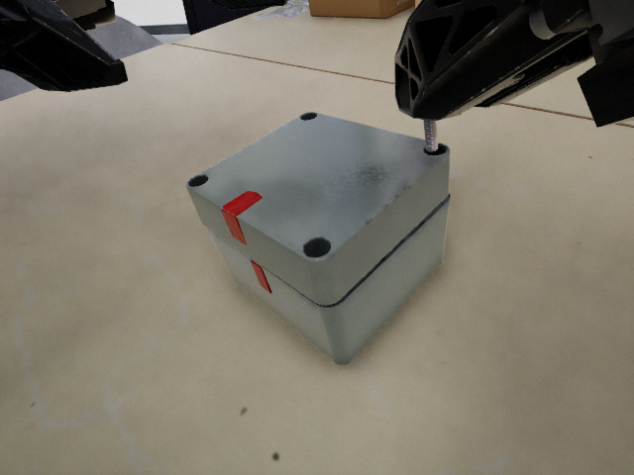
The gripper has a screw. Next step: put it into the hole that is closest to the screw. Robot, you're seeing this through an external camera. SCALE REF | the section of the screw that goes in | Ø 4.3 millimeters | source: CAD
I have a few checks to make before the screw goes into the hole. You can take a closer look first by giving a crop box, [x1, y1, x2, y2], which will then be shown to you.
[380, 100, 480, 200]
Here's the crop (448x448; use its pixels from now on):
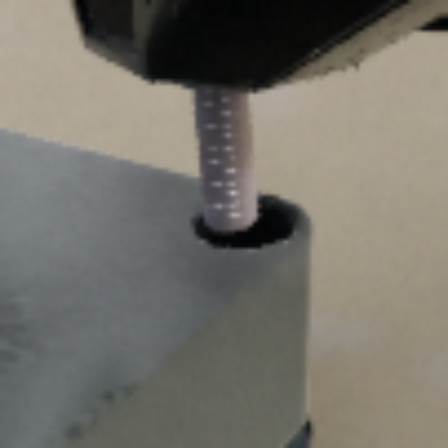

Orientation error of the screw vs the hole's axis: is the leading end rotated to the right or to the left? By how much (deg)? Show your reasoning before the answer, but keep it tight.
Leading end at (232, 225)
10 mm back along its center line: (221, 100)
If it were straight, that would be at (237, 107)
The difference has a component of 17.2 px to the left
At about 13.68 px/mm, that's 17.2 / 13.68 = 1.3 mm
Its top leans asin(1.3 / 10) = 7° that way, so its leading end points to the right
=> right, 7 degrees

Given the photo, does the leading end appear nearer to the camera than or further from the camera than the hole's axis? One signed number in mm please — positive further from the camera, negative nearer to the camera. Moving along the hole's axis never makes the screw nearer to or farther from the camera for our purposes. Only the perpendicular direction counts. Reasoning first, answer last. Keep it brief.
Leading end at (232, 225), hole at (244, 221)
Gap along the axis ≈ 2.3 mm
Pushed straight in, it lands at (231, 249)
Its miss has a component of 28.1 px nearer to the camera
Scale that way ≈ 6.31 px/mm
Offset = 28.1 / 6.31 = 4.5 mm
=> -4.5

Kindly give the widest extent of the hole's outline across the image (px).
103 px

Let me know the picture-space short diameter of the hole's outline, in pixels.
50 px

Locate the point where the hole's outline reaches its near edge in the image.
(243, 247)
